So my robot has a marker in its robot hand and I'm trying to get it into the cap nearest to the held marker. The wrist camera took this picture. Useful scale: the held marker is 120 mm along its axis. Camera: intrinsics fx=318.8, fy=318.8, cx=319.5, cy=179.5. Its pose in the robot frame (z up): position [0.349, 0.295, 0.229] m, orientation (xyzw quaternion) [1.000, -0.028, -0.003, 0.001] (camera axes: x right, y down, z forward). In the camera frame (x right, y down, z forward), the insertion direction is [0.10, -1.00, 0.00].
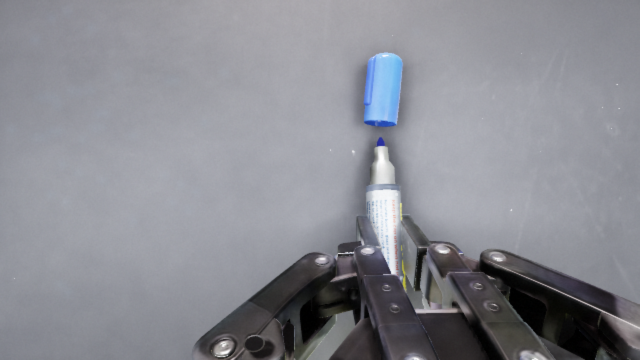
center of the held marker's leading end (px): (380, 137)
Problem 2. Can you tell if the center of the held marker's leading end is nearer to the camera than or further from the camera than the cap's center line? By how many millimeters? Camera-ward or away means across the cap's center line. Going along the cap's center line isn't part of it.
Hard to tell from this view: probably between 7 mm nearer and 5 mm further. I'd look again from closer, or from another side.
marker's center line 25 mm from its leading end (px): (382, 182)
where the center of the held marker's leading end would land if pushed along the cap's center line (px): (381, 124)
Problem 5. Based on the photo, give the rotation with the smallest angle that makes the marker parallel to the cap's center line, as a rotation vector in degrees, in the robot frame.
[12, -2, -6]
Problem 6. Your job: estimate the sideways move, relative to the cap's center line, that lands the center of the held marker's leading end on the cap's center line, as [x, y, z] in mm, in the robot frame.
[-1.2, 0.2, 1.9]
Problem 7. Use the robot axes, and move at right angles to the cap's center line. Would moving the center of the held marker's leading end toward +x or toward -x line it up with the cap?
-x
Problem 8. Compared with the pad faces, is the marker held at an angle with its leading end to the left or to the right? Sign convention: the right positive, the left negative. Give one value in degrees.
1
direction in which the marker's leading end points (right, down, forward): [-0.01, -0.98, 0.21]
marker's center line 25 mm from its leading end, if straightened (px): (375, 182)
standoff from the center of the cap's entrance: 7 mm
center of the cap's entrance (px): (380, 123)
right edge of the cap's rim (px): (392, 124)
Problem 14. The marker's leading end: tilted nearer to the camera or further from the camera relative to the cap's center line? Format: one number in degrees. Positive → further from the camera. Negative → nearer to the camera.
11
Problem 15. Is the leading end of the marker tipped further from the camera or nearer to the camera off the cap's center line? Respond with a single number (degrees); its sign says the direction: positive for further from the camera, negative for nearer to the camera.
11
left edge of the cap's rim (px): (367, 122)
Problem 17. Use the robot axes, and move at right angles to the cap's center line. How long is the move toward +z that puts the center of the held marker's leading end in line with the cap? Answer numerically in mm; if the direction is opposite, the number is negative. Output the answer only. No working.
2
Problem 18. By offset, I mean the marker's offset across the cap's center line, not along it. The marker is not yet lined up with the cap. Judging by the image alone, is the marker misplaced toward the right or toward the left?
Toward the right
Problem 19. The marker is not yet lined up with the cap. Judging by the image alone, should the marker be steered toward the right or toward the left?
Toward the left
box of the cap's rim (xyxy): [367, 121, 392, 126]
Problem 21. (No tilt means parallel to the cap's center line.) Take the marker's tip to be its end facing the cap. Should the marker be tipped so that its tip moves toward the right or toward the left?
Its tip should move toward the right.
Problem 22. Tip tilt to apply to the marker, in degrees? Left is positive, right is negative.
-8°
